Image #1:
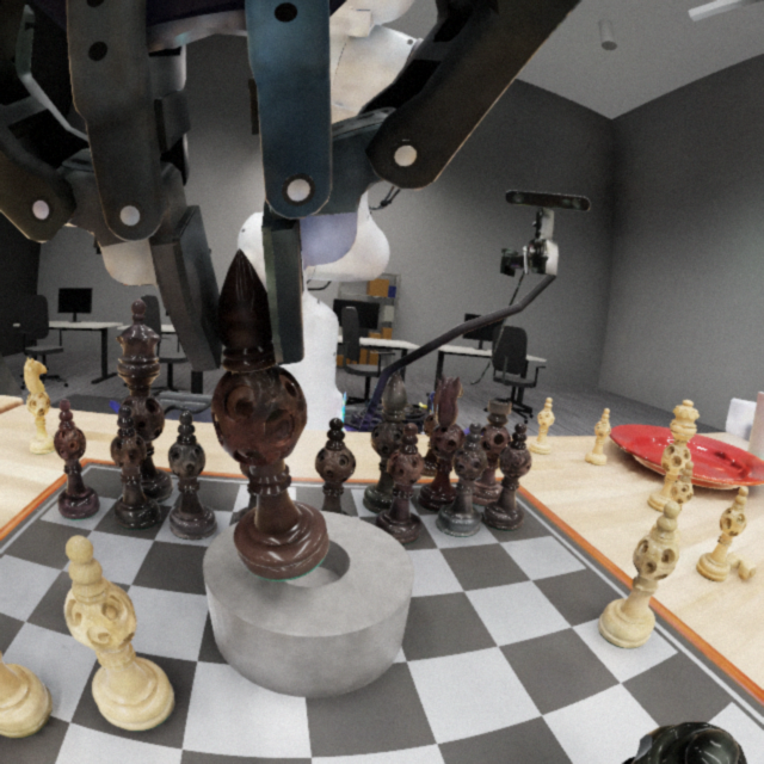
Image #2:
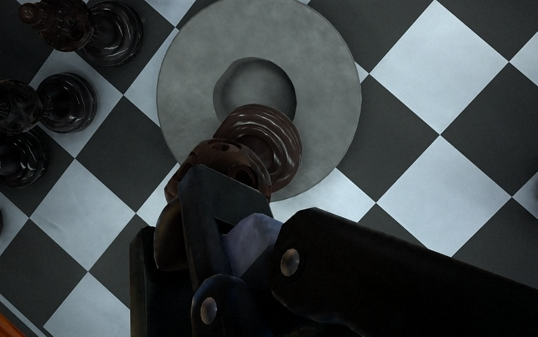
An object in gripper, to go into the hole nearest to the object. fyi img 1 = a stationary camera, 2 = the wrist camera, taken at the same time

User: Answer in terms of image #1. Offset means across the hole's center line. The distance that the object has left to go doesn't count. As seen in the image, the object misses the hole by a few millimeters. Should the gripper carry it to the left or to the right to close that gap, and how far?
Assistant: To the right, 8.7 mm
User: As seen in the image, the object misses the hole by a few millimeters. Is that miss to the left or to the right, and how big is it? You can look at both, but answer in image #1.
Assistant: To the left, 8.7 mm
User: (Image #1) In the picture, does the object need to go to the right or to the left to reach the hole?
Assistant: It needs to go to the right.
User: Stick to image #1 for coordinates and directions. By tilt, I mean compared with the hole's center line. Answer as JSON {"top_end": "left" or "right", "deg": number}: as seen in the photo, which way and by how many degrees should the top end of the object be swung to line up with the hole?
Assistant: {"top_end": "right", "deg": 9}
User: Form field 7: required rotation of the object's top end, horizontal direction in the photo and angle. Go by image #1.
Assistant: Right, 9°
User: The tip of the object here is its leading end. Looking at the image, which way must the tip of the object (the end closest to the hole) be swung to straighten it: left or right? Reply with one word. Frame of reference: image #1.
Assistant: left
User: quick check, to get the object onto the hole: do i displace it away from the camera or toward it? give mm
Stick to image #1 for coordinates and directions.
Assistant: away from the camera, 14.3 mm
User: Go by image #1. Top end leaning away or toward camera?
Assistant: toward
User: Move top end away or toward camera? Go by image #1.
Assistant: away
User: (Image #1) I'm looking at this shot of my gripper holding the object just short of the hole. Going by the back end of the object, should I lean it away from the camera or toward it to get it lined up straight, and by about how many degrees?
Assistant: Away from the camera, 5°
